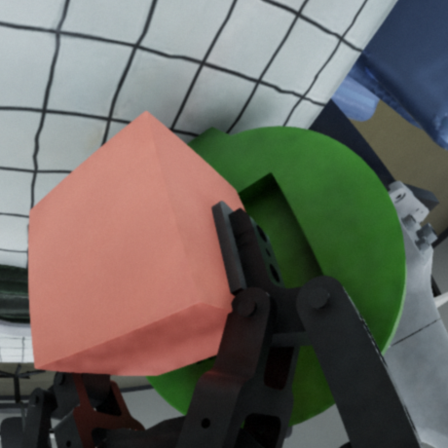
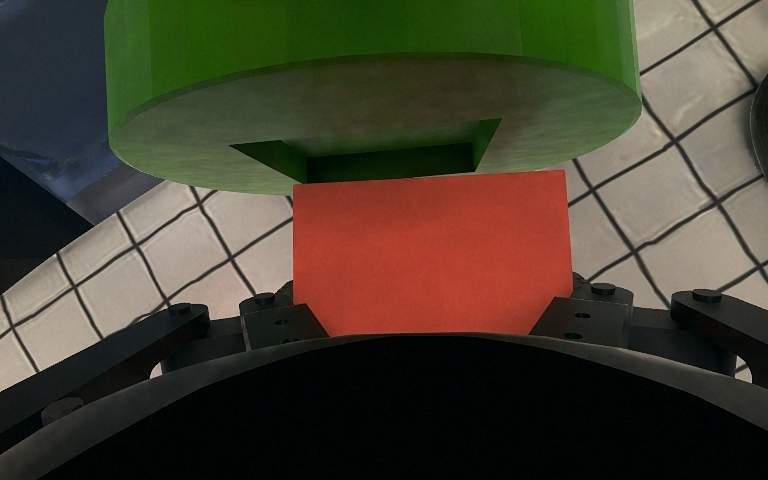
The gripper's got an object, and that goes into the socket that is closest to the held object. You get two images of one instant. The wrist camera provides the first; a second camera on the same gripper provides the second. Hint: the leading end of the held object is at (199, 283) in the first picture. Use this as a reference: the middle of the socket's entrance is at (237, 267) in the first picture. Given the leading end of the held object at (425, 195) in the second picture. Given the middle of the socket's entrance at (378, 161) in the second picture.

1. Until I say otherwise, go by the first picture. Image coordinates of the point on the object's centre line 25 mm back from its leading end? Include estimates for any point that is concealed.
(166, 272)
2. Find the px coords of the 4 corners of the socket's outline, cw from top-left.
(165, 240), (271, 170), (336, 302), (197, 364)
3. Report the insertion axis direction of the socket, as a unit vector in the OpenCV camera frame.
[0.64, 0.34, 0.68]
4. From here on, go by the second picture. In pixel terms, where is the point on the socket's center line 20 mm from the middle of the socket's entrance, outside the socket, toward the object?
(381, 219)
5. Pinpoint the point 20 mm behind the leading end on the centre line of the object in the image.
(427, 256)
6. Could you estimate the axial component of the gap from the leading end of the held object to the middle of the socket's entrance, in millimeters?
14 mm
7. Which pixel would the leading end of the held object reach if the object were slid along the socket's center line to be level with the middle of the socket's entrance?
(422, 154)
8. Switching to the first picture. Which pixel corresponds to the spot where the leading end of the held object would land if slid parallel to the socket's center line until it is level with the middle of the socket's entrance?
(214, 288)
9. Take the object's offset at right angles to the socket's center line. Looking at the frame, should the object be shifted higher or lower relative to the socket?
Higher
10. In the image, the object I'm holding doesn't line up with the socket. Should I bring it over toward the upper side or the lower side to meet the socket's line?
upper
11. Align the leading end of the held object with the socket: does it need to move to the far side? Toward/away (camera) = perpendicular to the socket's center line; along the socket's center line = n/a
no
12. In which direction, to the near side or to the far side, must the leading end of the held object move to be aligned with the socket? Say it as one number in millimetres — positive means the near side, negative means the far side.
8
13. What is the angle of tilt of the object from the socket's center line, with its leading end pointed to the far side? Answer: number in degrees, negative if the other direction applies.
1
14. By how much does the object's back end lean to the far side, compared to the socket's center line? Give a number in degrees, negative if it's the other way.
-1
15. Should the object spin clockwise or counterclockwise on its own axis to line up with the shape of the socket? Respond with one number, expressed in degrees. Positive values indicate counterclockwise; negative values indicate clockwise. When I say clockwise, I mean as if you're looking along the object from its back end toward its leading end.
1
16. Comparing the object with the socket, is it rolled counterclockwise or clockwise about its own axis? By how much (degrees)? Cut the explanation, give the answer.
clockwise, 1°
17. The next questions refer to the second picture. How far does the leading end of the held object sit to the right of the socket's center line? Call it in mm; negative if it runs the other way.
15
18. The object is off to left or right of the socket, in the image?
Right
